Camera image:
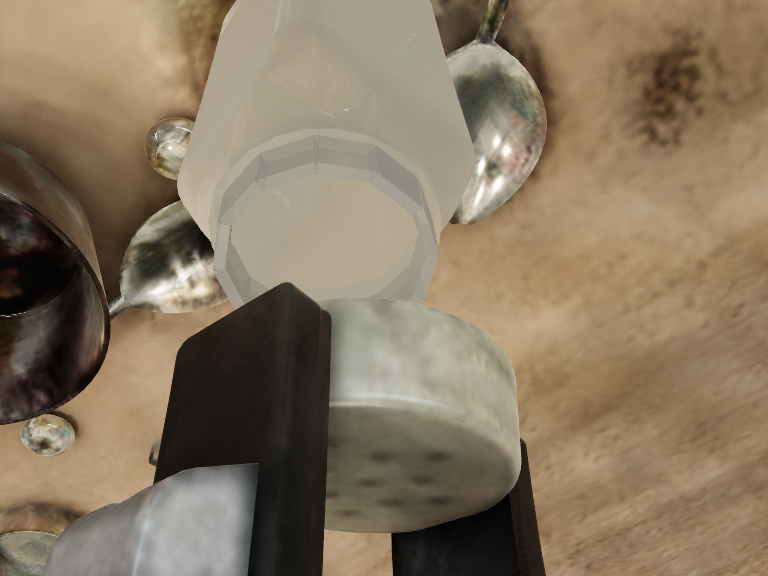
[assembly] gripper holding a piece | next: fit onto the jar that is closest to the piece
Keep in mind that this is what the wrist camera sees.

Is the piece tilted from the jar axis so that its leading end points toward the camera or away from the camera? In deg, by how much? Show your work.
If it were straight, the piece would be seen about 44° from end-on
It's seen about 59° from end-on
Its tail end leans 59 - 44 = 15° away from the camera, so its leading end points toward the camera
So: Toward, 15°
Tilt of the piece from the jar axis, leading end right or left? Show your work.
Leading end at (371, 377)
10 mm back along its center line: (368, 440)
If it were straight, that would be at (374, 429)
The difference has a component of 6.3 px left
At about 7.4 px/mm, that's 6.3 / 7.4 = 0.9 mm
Its tail end leans asin(0.9 / 10) = 5° that way, so its leading end points right
So: Right
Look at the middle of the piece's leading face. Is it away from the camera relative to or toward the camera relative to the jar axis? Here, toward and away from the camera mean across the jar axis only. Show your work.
Leading end at (371, 377), jar at (326, 262)
Gap along the axis ≈ 19.0 mm
Pushed straight on, it lands at (366, 295)
Its miss has a component of 34.2 px away from the camera
Scale that way ≈ 5.0 px/mm
Offset = 34.2 / 5.0 = 6.8 mm
So: Away
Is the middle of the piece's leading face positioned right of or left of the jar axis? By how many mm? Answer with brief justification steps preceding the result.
Leading end at (371, 377), jar at (326, 262)
Gap along the axis ≈ 19.0 mm
Pushed straight on, it lands at (366, 295)
Its miss has a component of 39.3 px right
Scale that way ≈ 6.28 px/mm
Offset = 39.3 / 6.28 = 6.3 mm
So: Right, 6.3 mm
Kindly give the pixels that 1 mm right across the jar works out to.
6.4
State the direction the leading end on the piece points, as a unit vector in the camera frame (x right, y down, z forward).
[0.04, -0.79, 0.61]
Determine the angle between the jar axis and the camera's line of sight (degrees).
36°
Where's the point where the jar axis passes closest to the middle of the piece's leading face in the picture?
(325, 342)
